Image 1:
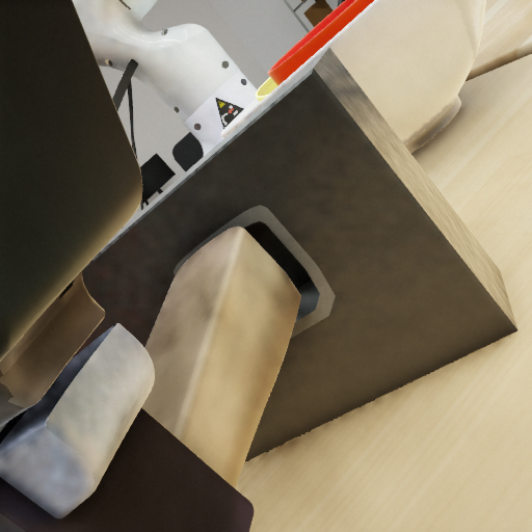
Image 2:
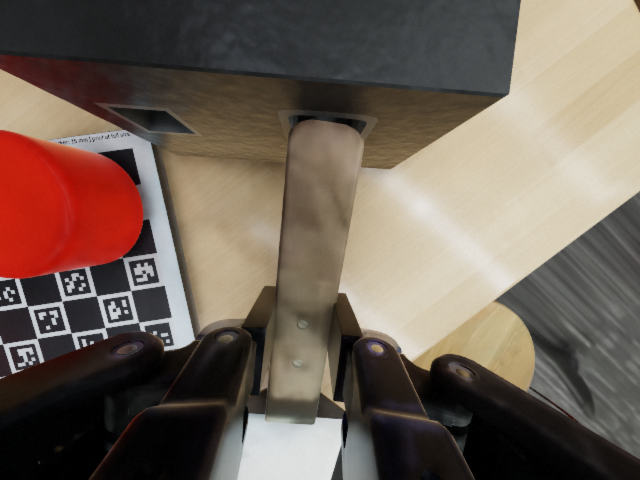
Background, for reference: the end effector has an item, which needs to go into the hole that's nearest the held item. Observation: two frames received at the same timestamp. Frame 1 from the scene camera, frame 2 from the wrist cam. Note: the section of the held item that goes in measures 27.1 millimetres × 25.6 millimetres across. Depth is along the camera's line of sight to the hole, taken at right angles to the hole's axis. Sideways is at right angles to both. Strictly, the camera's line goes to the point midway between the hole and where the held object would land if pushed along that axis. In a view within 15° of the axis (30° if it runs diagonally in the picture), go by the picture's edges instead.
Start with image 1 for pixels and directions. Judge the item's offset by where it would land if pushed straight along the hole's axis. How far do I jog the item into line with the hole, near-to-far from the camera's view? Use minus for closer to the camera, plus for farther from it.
+1.8 mm
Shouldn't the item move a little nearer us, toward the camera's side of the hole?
No
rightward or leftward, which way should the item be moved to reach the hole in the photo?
rightward
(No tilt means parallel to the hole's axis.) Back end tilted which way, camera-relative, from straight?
Away from the camera.
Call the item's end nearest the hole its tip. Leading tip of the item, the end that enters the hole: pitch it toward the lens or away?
Away
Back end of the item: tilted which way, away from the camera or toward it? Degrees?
Away from the camera, 4°
